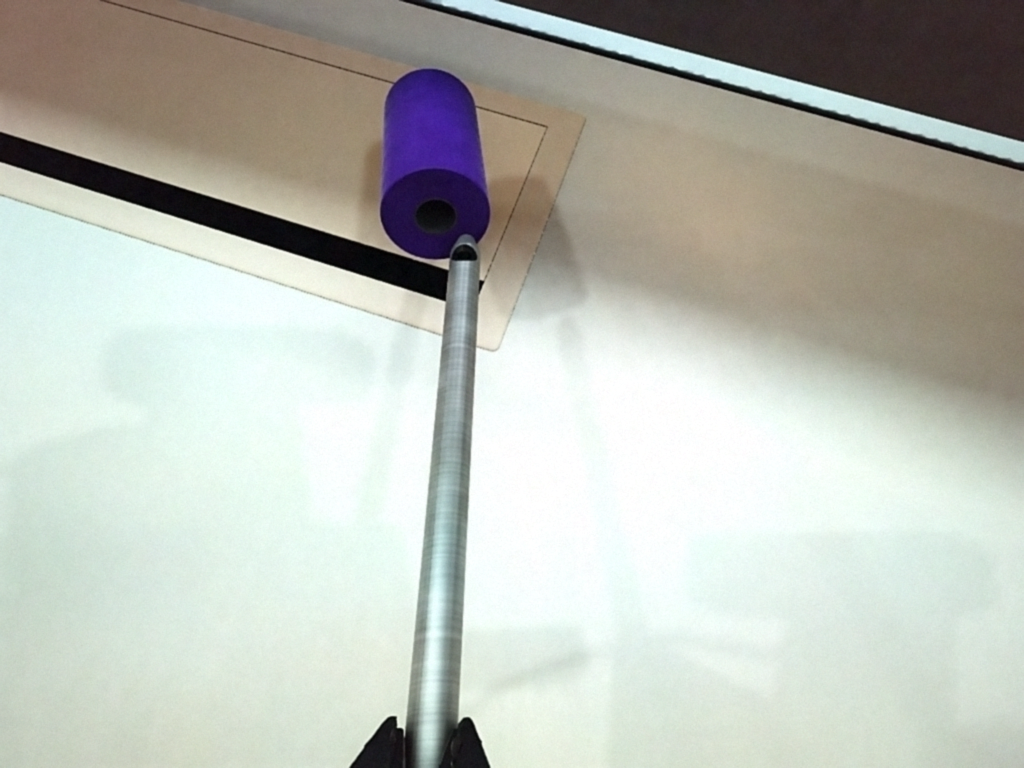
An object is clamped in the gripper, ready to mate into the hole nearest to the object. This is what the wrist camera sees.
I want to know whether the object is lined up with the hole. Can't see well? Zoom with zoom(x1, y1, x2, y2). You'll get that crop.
zoom(380, 190, 520, 330)
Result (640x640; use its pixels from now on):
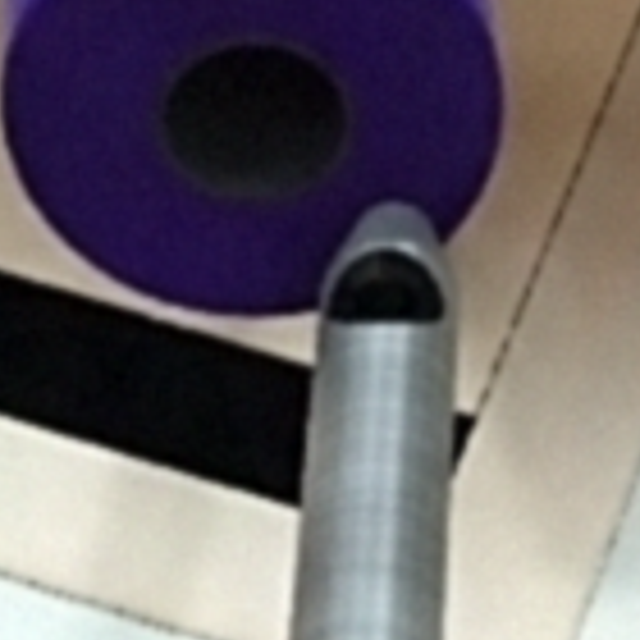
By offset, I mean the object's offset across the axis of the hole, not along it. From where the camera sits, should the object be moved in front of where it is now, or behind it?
in front
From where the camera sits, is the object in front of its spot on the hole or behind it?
behind
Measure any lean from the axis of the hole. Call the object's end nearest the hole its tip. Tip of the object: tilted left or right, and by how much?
Right by 6.0°
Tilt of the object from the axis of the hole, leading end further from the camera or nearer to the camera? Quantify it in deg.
Nearer, 0.5°
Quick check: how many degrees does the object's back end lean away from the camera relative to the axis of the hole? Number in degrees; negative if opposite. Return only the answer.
0.5
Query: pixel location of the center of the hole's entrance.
(255, 122)
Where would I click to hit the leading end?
(395, 231)
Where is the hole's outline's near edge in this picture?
(248, 44)
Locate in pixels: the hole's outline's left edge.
(164, 127)
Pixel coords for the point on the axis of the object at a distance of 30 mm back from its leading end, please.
(369, 589)
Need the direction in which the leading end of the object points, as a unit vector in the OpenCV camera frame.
[0.00, -0.76, 0.65]
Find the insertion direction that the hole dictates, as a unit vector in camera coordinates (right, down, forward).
[-0.10, -0.75, 0.65]
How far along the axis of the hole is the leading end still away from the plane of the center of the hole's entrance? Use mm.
5.4 mm
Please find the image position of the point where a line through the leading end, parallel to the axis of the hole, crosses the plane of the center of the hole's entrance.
(389, 175)
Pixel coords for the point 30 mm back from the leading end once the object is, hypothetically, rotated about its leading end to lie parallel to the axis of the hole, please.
(429, 583)
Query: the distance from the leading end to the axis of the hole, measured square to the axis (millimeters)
8.8 mm
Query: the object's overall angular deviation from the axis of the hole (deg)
6.0°
